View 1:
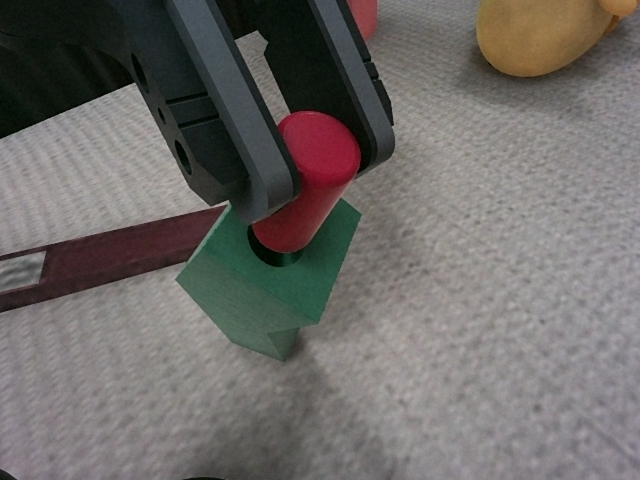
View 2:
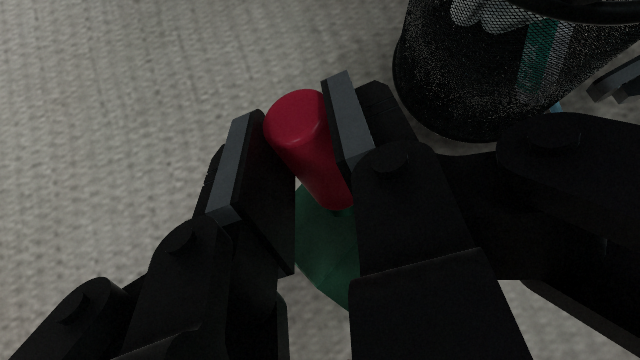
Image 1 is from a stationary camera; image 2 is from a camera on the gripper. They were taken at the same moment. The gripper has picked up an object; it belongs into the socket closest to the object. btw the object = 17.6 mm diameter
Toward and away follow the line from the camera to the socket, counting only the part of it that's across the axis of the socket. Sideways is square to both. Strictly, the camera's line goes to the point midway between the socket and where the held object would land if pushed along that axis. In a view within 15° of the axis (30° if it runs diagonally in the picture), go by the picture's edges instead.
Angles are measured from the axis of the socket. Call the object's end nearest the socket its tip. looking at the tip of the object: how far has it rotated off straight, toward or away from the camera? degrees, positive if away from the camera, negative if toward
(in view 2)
+14°
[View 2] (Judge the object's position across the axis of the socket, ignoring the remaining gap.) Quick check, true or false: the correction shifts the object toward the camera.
False
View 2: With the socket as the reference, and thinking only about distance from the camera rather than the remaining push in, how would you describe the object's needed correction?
Further from the camera
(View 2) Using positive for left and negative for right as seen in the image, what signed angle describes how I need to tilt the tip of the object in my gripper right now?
-5°
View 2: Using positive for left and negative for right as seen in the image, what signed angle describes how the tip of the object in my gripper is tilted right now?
5°
